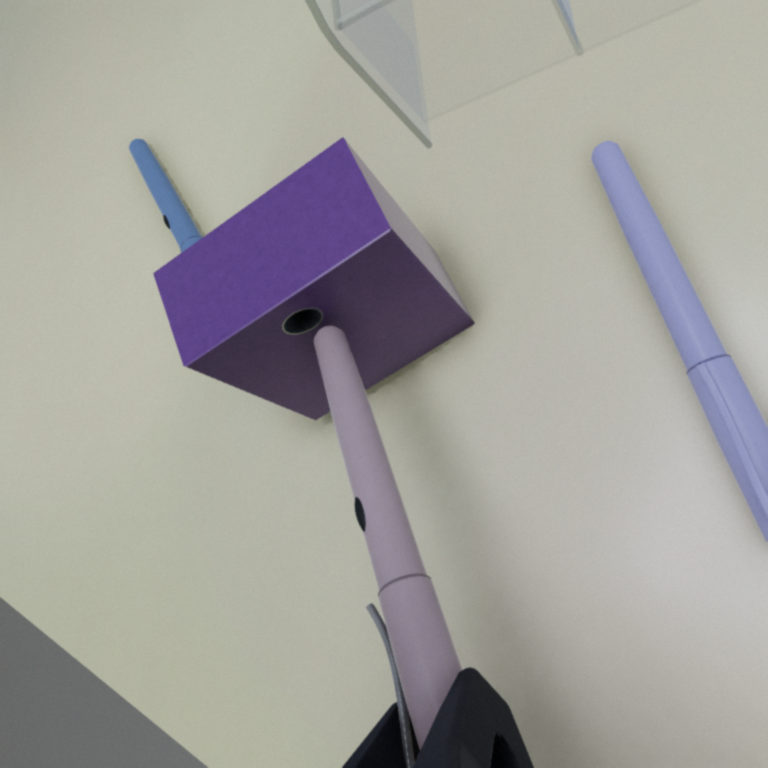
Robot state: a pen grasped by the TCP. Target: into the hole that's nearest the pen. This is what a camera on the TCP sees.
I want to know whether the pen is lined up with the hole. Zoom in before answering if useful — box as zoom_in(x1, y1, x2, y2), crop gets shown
zoom_in(260, 300, 430, 470)
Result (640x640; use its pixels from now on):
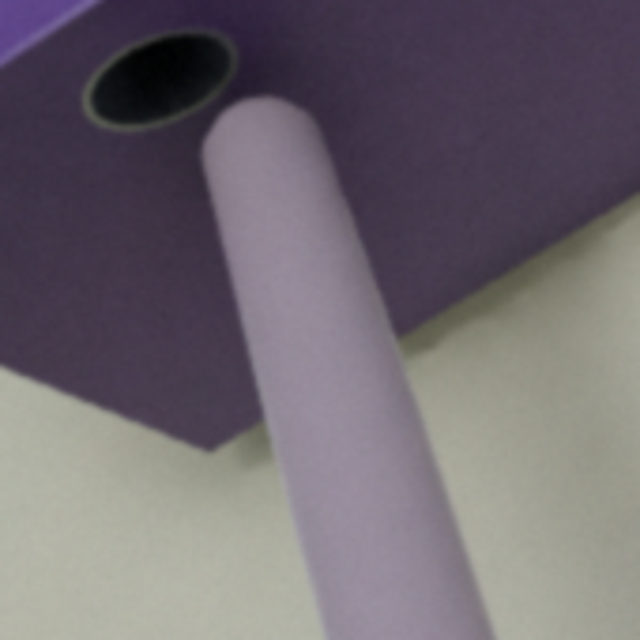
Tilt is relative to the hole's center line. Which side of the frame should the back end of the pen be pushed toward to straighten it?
Right
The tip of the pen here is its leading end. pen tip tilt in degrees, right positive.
5
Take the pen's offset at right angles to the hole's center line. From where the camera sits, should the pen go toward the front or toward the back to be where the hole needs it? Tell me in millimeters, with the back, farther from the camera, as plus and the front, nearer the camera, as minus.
-7.7 mm
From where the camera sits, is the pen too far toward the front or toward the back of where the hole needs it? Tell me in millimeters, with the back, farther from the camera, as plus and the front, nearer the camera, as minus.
+7.7 mm
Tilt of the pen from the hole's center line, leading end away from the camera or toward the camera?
away
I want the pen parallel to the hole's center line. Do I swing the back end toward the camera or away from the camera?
away
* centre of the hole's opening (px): (161, 80)
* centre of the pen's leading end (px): (256, 129)
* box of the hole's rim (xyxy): [90, 34, 230, 125]
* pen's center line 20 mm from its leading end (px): (311, 311)
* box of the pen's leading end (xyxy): [200, 88, 311, 168]
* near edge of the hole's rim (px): (144, 44)
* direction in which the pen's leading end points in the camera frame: [-0.26, -0.75, 0.60]
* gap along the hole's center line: 3.1 mm
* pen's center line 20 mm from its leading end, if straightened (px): (344, 329)
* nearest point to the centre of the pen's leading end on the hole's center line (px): (174, 111)
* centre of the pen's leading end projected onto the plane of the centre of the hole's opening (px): (242, 99)
